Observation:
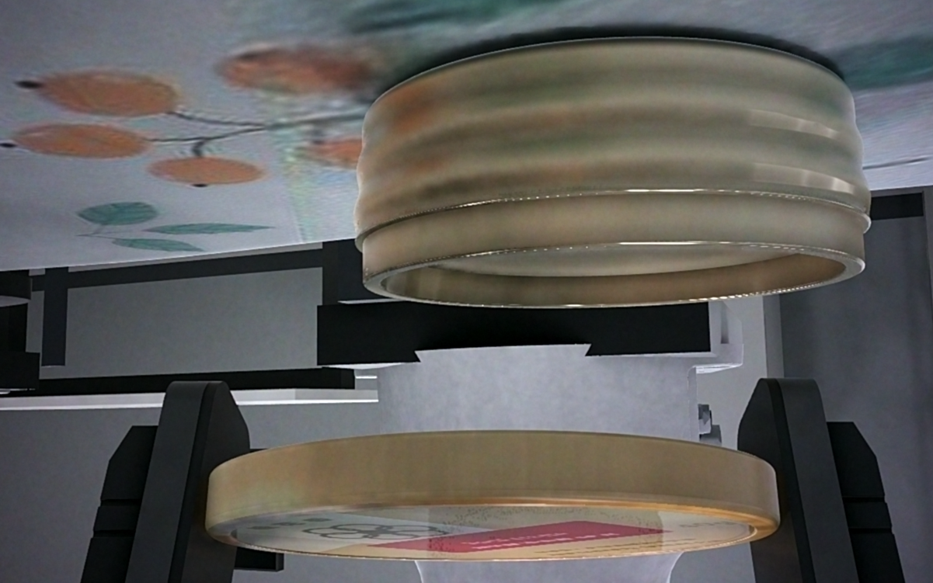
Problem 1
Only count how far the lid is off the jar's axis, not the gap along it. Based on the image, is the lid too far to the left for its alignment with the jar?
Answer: Yes
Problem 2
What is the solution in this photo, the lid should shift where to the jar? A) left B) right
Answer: B
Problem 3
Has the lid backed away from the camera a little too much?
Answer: No
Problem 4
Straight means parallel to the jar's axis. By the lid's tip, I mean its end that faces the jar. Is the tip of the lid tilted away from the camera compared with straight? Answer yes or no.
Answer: yes
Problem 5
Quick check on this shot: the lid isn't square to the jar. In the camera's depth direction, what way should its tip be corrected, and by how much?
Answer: Toward the camera, 13°
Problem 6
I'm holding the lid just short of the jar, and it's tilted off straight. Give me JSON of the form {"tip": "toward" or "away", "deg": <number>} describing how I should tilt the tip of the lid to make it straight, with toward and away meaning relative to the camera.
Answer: {"tip": "toward", "deg": 13}
